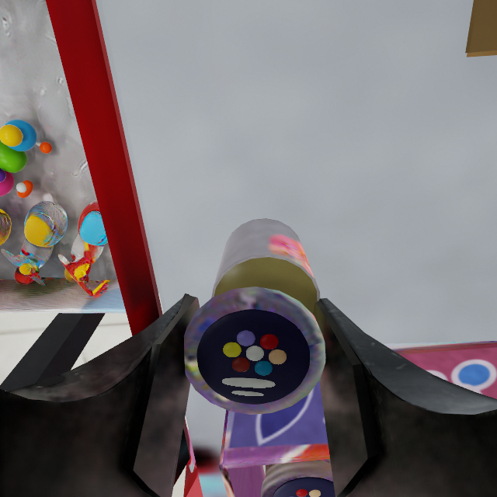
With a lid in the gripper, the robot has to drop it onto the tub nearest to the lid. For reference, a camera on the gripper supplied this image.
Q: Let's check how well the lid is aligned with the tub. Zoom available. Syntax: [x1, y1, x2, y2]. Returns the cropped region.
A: [160, 230, 380, 450]
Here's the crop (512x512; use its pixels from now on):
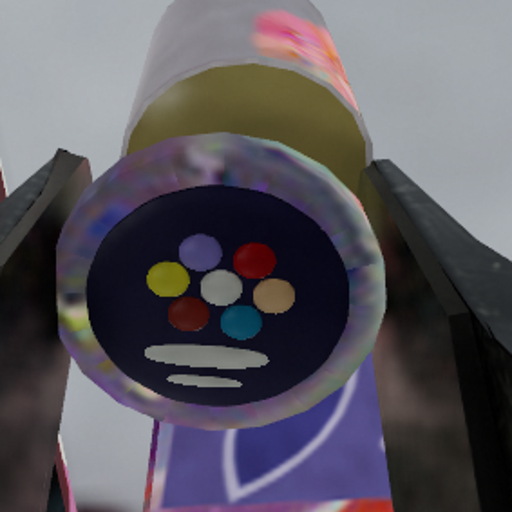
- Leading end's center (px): [217, 278]
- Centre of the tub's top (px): [246, 172]
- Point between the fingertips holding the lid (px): [219, 151]
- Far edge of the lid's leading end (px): [220, 406]
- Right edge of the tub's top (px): [328, 171]
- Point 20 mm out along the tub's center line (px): [249, 246]
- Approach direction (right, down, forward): [0.02, -0.43, 0.90]
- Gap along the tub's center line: 25.0 mm
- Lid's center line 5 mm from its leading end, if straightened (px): [217, 301]
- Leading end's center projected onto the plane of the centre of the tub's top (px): [218, 182]
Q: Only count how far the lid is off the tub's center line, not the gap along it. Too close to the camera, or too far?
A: Too far.
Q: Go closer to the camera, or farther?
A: Closer.
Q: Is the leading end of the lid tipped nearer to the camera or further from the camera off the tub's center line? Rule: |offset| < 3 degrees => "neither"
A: Further
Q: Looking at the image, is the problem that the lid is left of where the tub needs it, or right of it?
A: It's left of it.
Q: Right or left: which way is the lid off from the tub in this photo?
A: It's off to the left.
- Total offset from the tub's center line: 5.1 mm
